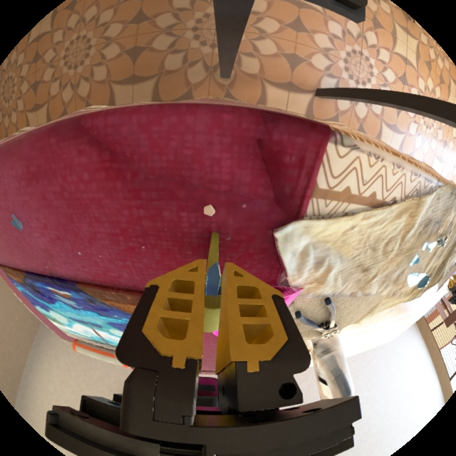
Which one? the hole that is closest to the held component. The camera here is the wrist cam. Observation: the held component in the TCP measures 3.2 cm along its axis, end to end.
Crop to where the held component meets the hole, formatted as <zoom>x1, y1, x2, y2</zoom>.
<zoom>180, 250, 280, 350</zoom>
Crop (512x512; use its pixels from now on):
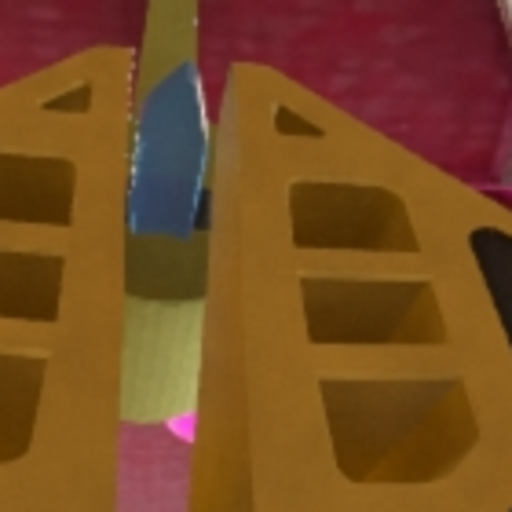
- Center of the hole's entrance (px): (163, 199)
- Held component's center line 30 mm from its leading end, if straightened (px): (184, 77)
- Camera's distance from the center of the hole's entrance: 14.3 cm
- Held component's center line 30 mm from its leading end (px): (180, 82)
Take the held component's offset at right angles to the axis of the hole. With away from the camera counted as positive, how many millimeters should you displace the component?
9.3 mm
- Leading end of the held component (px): (160, 227)
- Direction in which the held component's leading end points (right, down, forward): [-0.13, 0.78, 0.61]
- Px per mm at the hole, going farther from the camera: 5.7
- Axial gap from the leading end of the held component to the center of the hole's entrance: 6.7 mm
